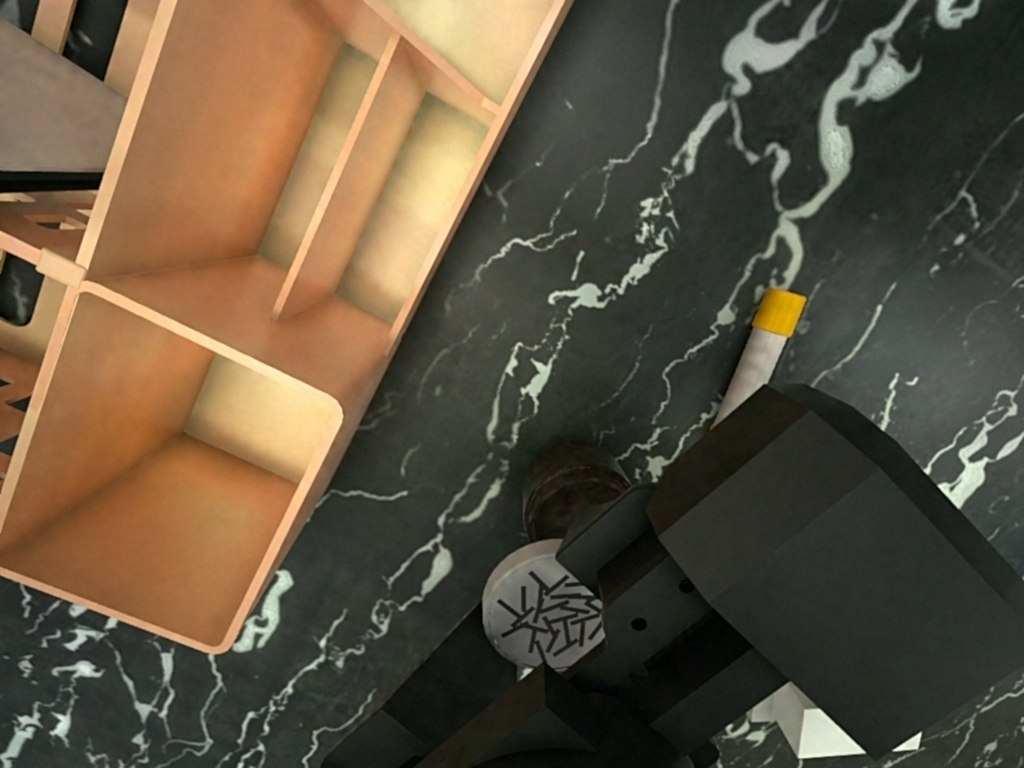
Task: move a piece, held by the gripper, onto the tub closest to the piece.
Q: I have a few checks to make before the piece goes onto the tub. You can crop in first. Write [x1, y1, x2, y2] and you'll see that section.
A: [380, 330, 740, 690]
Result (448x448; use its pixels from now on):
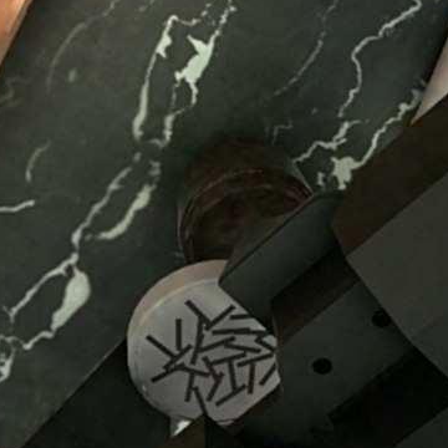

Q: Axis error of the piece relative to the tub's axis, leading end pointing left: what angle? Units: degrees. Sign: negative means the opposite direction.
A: 1

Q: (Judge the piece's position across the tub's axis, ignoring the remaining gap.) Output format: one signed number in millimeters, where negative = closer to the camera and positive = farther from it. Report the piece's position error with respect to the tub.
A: 6

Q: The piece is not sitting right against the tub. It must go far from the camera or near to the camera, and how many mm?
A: Near to the camera, by 6 mm.

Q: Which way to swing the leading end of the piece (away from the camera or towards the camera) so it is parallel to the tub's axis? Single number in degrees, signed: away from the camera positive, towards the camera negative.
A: 3

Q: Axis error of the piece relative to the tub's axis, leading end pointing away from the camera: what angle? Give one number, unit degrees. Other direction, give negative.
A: -3

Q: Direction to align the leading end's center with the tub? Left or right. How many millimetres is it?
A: right, 16 mm

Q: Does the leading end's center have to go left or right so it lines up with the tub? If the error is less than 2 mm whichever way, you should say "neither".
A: right
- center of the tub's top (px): (255, 246)
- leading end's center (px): (216, 333)
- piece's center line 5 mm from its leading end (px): (219, 347)
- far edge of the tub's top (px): (267, 303)
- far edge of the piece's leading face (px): (232, 400)
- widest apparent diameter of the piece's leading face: 178 px
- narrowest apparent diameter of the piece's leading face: 141 px
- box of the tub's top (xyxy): [187, 184, 322, 304]
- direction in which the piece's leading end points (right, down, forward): [-0.06, -0.34, 0.94]
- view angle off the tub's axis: 34°
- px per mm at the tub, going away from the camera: 2.9

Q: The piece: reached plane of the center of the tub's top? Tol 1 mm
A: no
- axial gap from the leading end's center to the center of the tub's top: 27 mm
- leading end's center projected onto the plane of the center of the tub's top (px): (207, 274)
